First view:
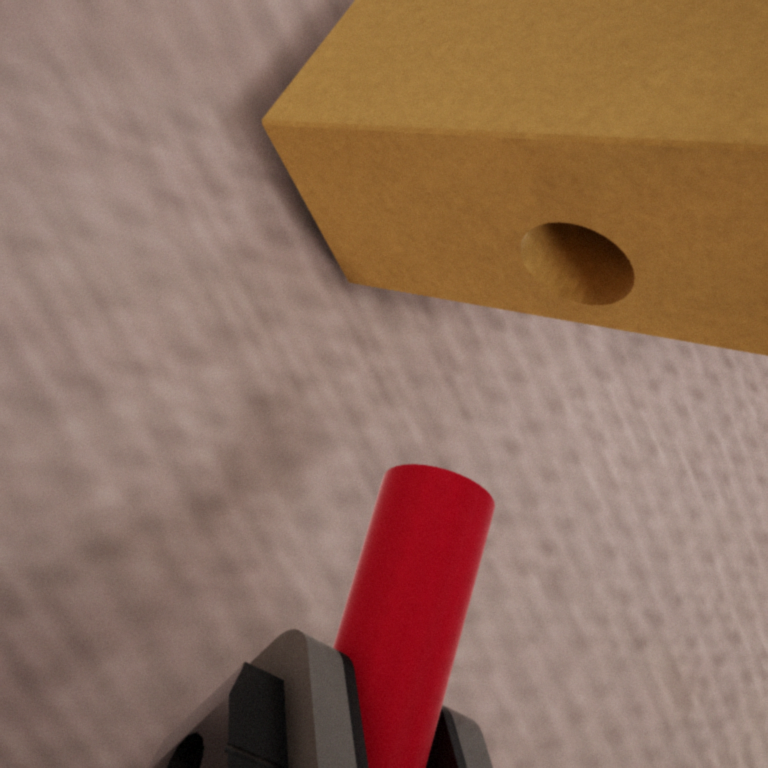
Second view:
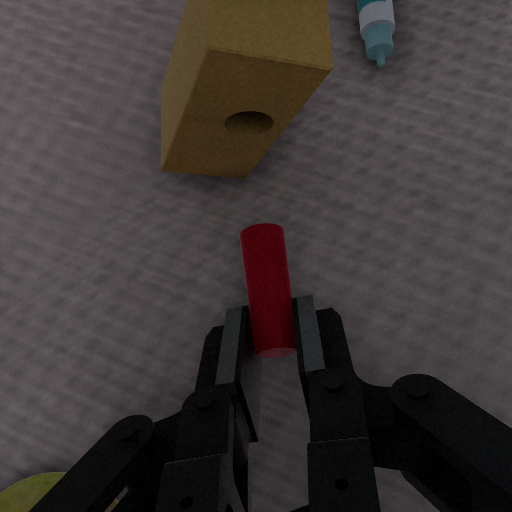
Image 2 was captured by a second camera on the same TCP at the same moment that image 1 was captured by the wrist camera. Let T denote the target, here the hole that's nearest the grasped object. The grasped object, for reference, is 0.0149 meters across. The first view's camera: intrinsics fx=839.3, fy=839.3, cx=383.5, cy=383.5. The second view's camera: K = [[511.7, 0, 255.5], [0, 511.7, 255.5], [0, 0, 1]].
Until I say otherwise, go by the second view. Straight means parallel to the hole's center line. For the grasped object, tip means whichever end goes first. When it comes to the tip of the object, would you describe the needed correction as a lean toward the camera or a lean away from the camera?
Toward
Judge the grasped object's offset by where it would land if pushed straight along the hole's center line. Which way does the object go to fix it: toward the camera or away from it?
Toward the camera, 7 mm.
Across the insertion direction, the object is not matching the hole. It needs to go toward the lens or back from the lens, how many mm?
Toward the lens, 7 mm.
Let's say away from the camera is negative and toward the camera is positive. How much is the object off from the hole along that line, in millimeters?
-7 mm
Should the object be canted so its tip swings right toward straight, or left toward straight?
Right
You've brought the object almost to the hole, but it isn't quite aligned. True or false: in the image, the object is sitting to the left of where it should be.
False
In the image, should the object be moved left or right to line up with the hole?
Left
